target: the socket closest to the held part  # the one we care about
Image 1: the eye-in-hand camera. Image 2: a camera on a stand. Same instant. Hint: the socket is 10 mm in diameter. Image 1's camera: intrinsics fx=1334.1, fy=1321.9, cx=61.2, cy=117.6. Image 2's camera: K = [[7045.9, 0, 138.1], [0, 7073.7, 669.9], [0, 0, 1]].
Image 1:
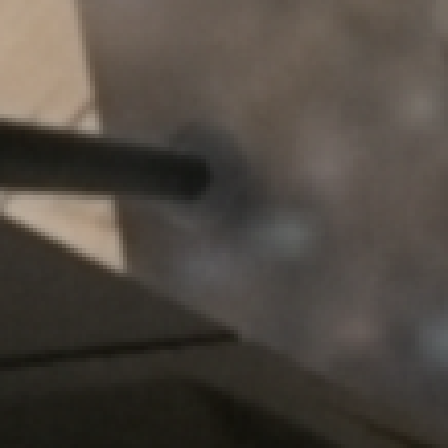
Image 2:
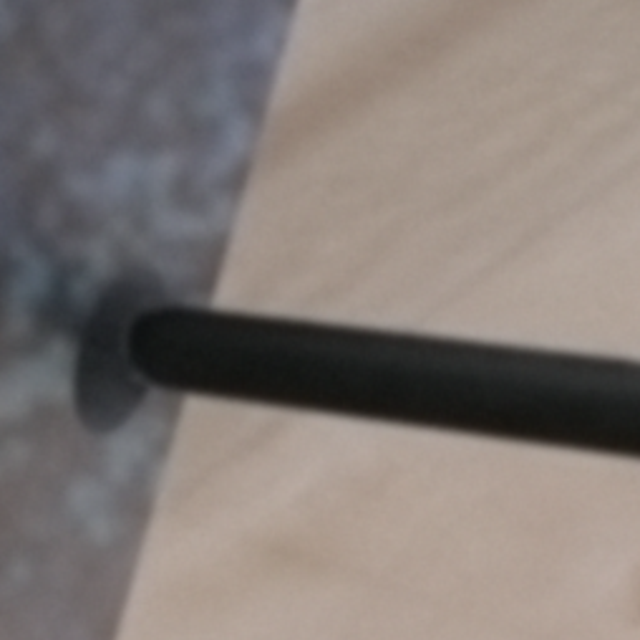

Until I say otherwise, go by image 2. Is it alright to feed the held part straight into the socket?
No. Tilt the held part's back end 10° toward the bottom of the picture, pivoting on its leading end. Then push it straight in.
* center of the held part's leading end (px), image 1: (198, 176)
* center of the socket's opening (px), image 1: (197, 173)
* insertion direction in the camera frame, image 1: [0.58, 0.24, 0.78]
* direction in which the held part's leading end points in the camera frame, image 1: [0.56, 0.09, 0.82]
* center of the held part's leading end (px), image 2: (131, 343)
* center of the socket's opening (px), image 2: (121, 349)
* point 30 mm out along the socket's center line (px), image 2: (591, 502)
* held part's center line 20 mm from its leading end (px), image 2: (456, 385)
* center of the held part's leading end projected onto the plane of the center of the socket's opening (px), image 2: (121, 340)
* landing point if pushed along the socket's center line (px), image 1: (201, 178)
